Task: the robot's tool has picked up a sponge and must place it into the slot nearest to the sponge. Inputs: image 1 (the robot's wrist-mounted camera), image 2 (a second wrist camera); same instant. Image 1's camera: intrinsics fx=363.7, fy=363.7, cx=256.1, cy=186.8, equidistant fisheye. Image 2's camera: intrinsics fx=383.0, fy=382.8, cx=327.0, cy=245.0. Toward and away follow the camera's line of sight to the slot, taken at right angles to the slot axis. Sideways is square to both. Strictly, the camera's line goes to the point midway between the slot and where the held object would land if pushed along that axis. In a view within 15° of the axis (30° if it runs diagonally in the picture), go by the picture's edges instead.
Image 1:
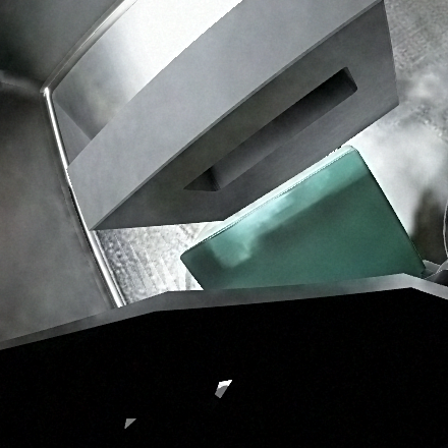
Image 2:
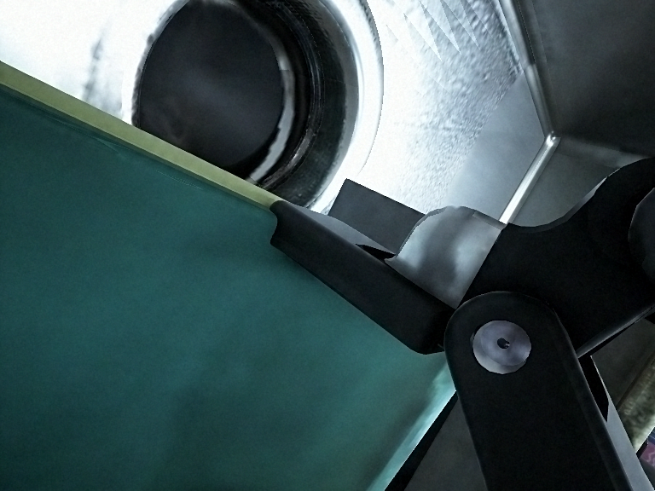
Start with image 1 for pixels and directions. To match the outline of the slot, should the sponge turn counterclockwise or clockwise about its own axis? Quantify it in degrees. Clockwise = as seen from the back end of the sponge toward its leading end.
Counterclockwise, 3.9 degrees

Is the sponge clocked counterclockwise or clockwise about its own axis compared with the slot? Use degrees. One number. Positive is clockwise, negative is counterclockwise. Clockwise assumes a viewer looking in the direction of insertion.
3.9

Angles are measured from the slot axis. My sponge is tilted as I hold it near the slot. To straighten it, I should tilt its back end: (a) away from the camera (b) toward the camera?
b

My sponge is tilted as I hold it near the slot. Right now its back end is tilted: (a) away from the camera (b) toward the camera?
a

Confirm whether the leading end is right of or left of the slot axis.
Left

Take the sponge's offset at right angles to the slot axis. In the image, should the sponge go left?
No

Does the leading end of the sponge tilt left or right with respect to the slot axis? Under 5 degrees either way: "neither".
neither

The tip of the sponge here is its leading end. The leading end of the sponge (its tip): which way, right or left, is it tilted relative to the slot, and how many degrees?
Left, 2.8°

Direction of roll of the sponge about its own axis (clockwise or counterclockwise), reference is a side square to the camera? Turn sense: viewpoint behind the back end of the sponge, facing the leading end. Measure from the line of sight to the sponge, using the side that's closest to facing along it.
Counterclockwise
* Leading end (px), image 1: (265, 197)
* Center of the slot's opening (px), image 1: (272, 137)
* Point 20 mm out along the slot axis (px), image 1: (301, 182)
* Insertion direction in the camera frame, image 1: [-0.49, -0.84, 0.25]
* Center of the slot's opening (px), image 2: (407, 406)
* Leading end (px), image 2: (412, 390)
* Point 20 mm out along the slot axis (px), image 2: (380, 415)
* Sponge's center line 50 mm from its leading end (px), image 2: (282, 361)
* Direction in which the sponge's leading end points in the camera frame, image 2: [0.77, 0.34, 0.54]
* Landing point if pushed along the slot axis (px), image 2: (433, 383)
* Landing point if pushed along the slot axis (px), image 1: (241, 156)

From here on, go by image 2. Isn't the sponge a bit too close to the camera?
Yes

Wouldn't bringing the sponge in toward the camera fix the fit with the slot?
No

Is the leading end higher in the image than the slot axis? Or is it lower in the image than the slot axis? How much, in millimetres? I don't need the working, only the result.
Higher, 4 mm

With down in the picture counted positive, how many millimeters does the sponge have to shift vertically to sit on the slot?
4 mm
